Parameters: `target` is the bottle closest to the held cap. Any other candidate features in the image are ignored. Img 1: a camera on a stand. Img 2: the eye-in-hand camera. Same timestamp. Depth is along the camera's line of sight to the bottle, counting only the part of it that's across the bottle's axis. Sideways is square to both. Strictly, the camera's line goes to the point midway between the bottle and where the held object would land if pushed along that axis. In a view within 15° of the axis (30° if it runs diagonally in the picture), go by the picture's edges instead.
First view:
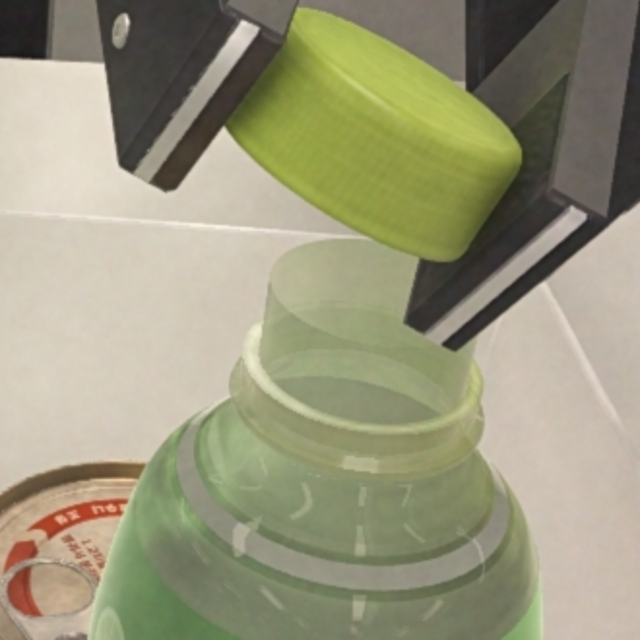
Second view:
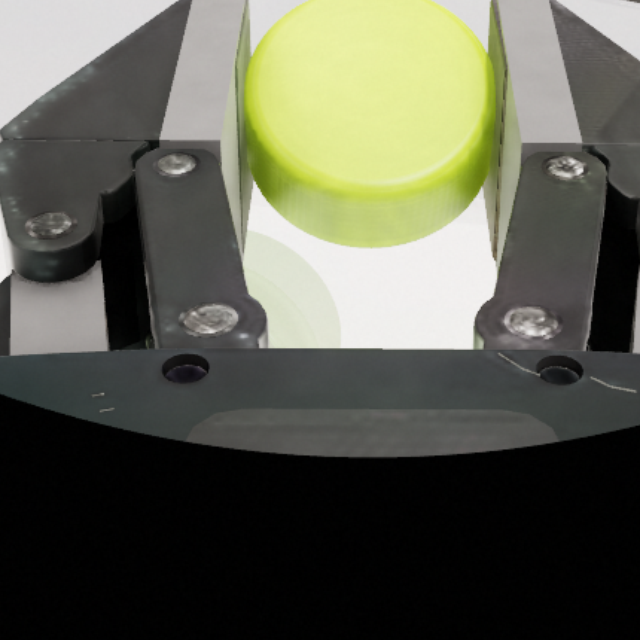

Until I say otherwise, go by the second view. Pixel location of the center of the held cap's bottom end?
(369, 138)
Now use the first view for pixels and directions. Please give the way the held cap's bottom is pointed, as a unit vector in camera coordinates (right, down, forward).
[-0.46, 0.79, 0.40]
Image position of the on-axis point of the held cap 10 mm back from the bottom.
(392, 96)
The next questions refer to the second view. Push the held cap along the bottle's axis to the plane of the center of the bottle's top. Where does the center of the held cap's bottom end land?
(303, 231)
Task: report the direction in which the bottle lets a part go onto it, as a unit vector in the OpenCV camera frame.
[-0.41, 0.56, 0.72]
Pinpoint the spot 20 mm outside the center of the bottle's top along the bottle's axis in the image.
(307, 231)
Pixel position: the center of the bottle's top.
(246, 315)
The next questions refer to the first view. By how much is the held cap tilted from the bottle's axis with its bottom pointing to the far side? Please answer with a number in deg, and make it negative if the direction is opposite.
-9
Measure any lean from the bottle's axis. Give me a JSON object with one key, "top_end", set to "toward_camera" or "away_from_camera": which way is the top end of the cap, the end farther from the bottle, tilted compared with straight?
{"top_end": "away_from_camera"}
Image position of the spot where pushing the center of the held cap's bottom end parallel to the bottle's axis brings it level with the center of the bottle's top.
(311, 345)
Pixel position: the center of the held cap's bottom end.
(340, 175)
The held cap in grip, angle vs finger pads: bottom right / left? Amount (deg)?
0°
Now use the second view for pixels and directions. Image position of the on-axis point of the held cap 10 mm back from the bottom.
(370, 93)
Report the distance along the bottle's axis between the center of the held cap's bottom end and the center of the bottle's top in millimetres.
21.4 mm
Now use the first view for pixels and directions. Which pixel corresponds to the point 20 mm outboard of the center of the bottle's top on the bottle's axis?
(404, 139)
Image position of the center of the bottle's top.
(375, 289)
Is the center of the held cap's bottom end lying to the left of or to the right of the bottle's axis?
Left
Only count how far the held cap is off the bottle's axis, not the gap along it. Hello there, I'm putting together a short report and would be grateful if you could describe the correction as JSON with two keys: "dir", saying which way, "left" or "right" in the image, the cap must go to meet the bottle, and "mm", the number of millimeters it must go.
{"dir": "right", "mm": 6.0}
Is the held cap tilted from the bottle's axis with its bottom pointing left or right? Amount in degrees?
Left, 23°
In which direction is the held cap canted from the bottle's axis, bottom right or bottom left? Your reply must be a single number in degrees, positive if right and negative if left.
-23
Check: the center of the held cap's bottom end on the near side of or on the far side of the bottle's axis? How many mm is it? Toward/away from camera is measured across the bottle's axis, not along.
Near side, 15.2 mm
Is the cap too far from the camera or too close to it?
Too close to the camera, by 15.2 mm.
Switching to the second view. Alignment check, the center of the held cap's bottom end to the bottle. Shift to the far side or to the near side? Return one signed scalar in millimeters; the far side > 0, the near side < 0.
-16.4
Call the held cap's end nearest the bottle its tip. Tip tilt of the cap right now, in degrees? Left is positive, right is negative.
-17°
